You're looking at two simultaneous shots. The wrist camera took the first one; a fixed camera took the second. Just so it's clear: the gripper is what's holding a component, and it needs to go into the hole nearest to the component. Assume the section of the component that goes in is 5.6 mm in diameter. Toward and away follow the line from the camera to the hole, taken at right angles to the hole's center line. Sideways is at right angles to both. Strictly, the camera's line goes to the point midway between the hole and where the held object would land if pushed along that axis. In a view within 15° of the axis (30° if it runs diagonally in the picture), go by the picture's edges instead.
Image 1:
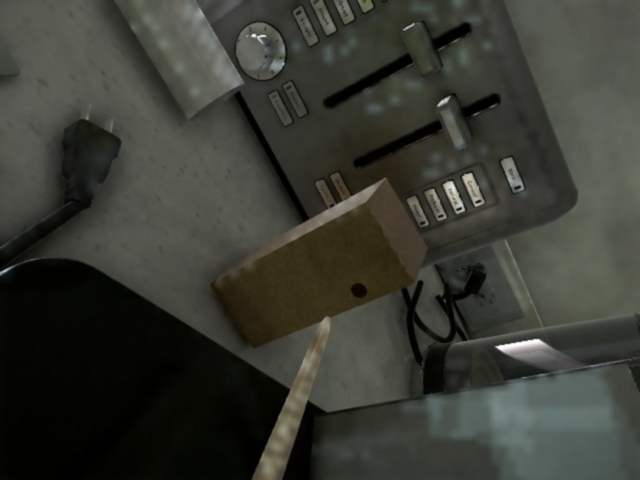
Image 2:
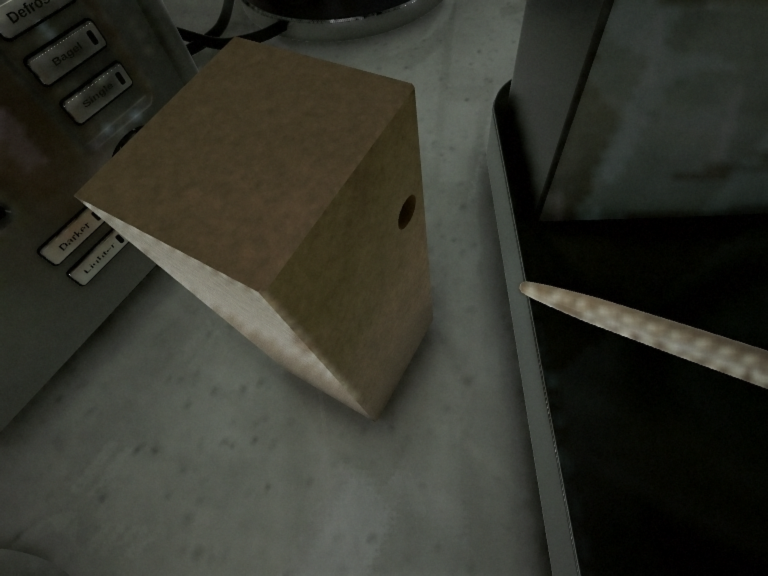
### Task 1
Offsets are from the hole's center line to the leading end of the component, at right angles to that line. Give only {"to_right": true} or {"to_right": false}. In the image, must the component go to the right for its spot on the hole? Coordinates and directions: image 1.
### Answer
{"to_right": true}
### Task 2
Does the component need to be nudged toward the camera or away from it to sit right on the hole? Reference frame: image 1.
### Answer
Toward it
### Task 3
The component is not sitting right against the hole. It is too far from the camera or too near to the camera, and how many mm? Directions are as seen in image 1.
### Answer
Too far from the camera, by 2.8 mm.
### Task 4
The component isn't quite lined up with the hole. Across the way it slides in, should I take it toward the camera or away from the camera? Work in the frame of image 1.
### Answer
toward
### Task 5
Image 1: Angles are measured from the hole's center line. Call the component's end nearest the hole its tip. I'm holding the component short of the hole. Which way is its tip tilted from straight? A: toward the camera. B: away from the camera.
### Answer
B
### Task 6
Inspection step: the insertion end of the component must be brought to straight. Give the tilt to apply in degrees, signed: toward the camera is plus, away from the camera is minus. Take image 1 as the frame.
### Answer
19°
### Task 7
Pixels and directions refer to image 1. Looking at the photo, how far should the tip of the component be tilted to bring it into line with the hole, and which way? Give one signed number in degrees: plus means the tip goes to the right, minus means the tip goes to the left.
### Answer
4°
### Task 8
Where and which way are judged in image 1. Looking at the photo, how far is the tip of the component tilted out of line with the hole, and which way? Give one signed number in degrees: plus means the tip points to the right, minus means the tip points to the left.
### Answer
-4°
